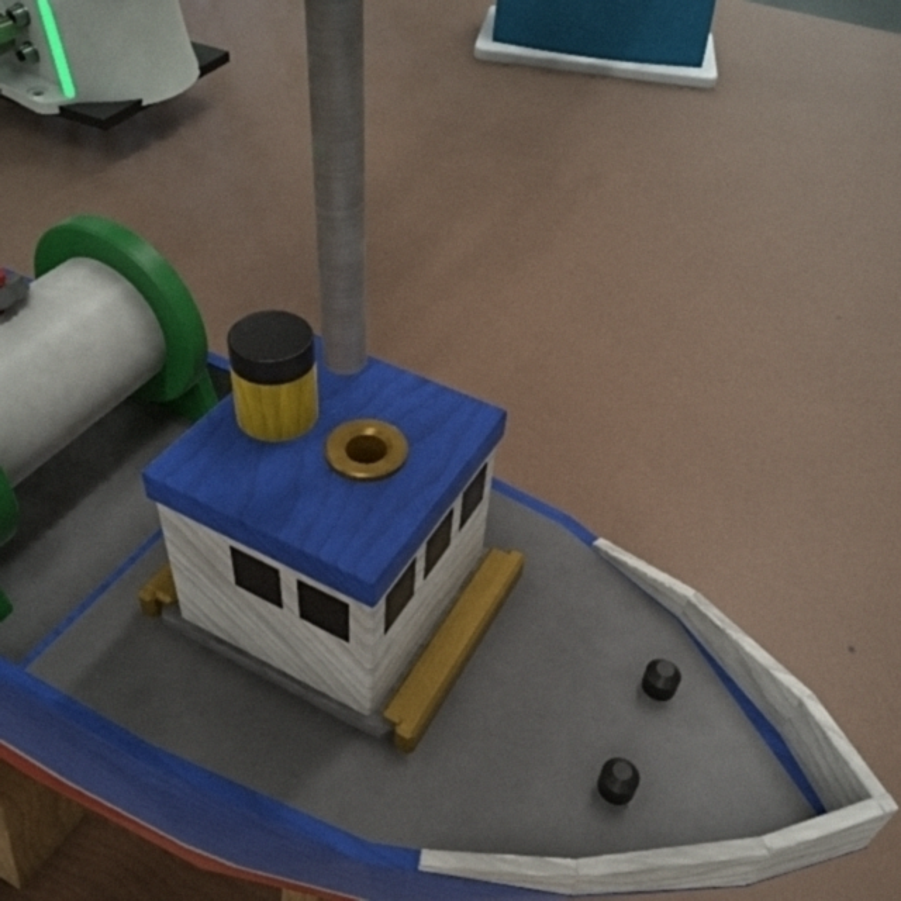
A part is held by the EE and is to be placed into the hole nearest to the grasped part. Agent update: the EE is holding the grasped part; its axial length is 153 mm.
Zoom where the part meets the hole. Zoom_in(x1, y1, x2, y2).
zoom_in(220, 180, 520, 480)
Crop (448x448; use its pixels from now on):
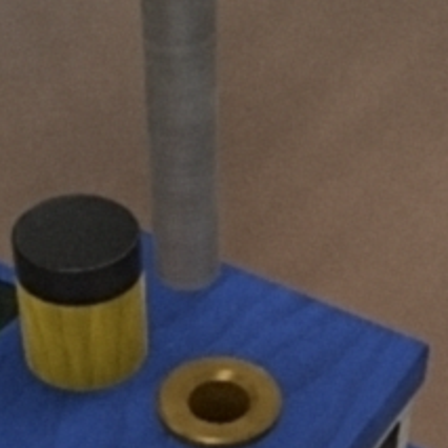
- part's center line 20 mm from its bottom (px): x=183, y=142
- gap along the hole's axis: 22.2 mm

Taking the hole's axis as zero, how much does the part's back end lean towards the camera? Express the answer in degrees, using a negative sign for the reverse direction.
-0.4

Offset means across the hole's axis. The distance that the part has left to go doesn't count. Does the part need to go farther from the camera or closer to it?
Farther from the camera, by 2.7 mm.

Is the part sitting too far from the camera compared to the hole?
No

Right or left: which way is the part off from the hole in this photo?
It's off to the left.

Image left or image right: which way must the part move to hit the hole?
Image right
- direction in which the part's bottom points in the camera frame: [-0.05, 0.72, 0.69]
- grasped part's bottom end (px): x=187, y=281
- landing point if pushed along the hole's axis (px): x=189, y=410
